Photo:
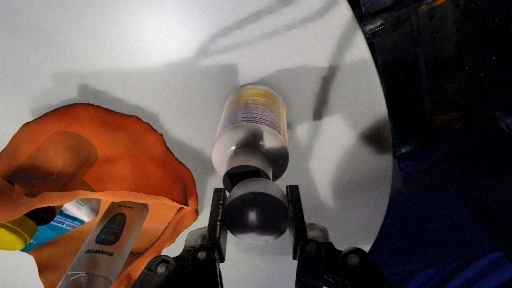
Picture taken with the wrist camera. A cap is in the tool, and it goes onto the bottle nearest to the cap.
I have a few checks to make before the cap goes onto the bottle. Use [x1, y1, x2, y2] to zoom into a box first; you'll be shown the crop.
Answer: [170, 140, 310, 280]
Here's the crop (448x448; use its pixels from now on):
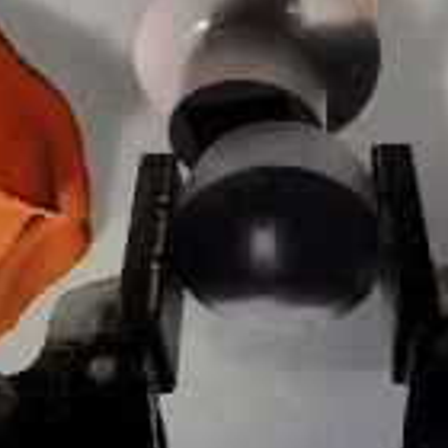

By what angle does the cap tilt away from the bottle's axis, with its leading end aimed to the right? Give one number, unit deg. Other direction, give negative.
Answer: -0.4

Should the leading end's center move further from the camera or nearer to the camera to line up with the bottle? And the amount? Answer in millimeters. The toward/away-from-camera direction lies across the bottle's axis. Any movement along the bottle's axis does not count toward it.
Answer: nearer, 8 mm

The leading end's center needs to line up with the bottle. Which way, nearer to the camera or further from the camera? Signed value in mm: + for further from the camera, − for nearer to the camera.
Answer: -8

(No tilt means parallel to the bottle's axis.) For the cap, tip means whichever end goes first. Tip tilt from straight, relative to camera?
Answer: 11.5° away from the camera.

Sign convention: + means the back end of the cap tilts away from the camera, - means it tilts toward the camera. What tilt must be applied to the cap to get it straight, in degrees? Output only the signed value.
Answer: +11.5

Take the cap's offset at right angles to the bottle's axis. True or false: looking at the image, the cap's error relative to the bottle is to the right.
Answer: True

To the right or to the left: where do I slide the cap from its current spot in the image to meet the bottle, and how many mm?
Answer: To the left, 8 mm
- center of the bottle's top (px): (246, 138)
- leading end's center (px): (280, 196)
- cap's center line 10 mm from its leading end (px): (279, 230)
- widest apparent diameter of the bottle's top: 156 px
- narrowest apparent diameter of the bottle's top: 110 px
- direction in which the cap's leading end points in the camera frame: [0.03, -0.43, 0.90]
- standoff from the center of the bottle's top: 8 mm
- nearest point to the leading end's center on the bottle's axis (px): (242, 167)
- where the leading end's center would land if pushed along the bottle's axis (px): (282, 167)
